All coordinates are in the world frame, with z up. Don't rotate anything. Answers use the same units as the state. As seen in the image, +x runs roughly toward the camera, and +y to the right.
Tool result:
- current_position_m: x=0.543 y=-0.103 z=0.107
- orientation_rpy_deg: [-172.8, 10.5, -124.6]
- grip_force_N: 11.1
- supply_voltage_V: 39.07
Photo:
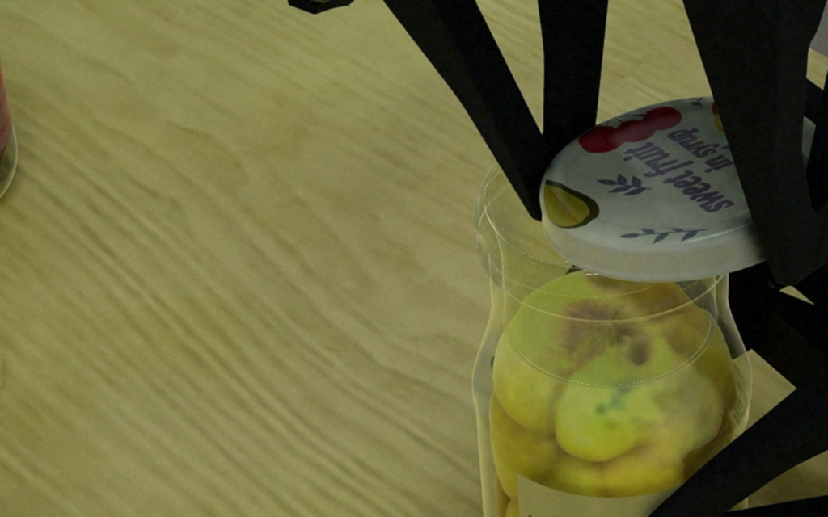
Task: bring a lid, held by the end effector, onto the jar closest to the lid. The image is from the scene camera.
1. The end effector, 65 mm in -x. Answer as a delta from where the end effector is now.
x=-0.065 y=0.000 z=0.000
